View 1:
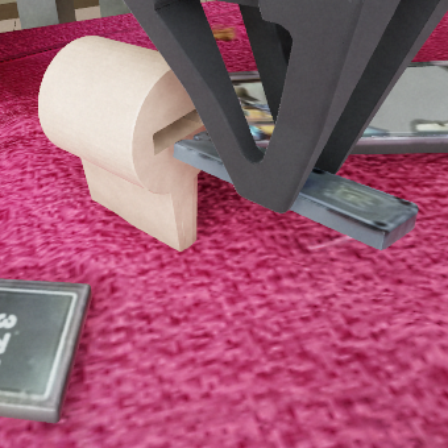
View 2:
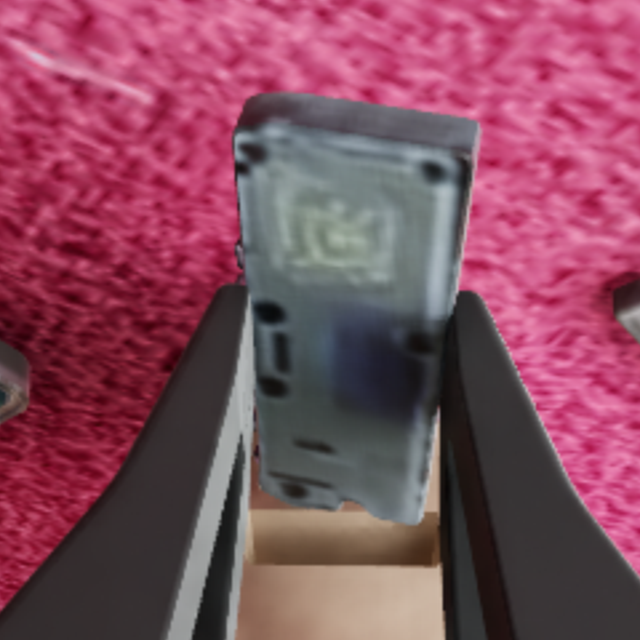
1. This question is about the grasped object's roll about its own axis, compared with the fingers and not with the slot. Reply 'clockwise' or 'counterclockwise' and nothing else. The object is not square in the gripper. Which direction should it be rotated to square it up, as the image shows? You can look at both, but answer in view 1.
counterclockwise
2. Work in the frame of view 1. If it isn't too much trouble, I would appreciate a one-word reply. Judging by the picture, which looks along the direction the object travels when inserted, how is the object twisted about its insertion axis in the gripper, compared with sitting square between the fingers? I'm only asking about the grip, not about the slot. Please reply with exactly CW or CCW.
CW
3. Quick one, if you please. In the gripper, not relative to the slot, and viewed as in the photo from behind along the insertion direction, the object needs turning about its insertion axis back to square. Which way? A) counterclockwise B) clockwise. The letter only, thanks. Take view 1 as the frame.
A
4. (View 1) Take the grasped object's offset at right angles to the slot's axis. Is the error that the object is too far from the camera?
Yes
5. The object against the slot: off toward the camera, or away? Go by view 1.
away
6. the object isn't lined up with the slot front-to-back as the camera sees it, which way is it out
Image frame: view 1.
back, away from the camera
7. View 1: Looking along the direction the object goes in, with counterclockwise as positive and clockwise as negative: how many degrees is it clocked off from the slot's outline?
-12.6°
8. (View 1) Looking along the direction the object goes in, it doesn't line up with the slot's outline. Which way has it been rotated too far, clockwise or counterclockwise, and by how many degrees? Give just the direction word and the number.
clockwise 12.6
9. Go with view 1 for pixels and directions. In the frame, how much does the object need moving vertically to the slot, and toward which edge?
3 mm, toward the top edge
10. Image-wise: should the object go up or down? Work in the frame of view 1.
Up
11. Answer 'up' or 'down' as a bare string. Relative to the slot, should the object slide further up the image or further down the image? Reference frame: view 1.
up
